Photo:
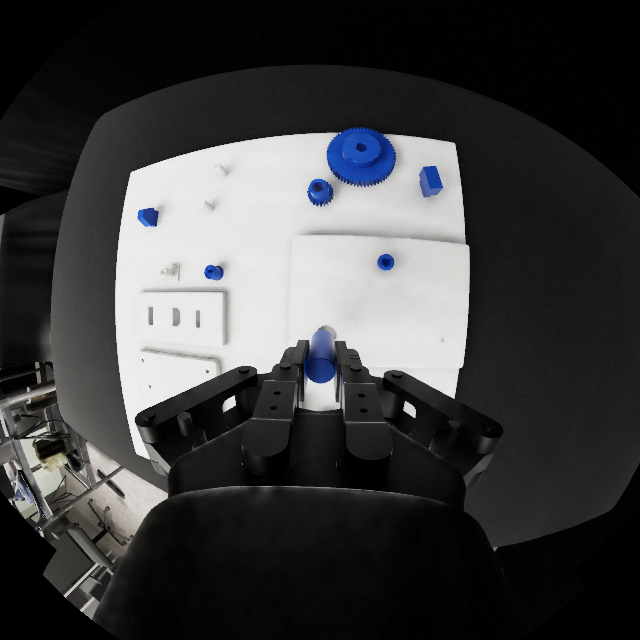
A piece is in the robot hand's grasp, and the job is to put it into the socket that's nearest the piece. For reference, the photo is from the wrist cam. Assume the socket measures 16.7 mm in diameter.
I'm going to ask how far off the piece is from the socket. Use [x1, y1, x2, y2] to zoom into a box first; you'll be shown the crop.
[270, 290, 370, 390]
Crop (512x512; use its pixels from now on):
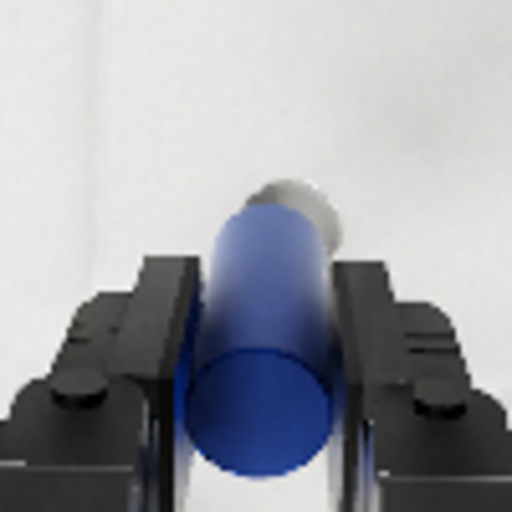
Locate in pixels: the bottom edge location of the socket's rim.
(288, 286)
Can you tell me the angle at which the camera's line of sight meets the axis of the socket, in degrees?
10 deg
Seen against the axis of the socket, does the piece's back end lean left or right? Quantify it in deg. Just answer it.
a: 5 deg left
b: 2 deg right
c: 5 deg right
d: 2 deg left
c
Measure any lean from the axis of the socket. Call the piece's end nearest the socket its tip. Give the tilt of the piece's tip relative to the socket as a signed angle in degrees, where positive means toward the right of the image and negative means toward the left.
-5°
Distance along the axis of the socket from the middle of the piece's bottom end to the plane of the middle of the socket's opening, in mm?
Can't tell exactly when looking along the axis: about 15 to 37 mm. A side view would help.
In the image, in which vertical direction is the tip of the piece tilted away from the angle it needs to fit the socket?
Up
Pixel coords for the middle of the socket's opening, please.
(288, 233)
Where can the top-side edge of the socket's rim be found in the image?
(288, 179)
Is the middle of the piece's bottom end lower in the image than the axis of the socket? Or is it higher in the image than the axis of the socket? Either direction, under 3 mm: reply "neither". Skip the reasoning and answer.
neither
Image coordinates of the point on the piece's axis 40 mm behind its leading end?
(260, 380)
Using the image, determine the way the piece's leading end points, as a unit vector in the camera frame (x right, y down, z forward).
[0.03, -0.27, 0.96]
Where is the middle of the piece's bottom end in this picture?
(268, 256)
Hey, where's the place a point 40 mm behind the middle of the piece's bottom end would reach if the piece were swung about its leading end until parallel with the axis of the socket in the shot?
(228, 312)
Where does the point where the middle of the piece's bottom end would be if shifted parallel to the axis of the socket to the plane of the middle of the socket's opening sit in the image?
(284, 234)
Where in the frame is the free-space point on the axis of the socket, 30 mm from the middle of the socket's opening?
(266, 264)
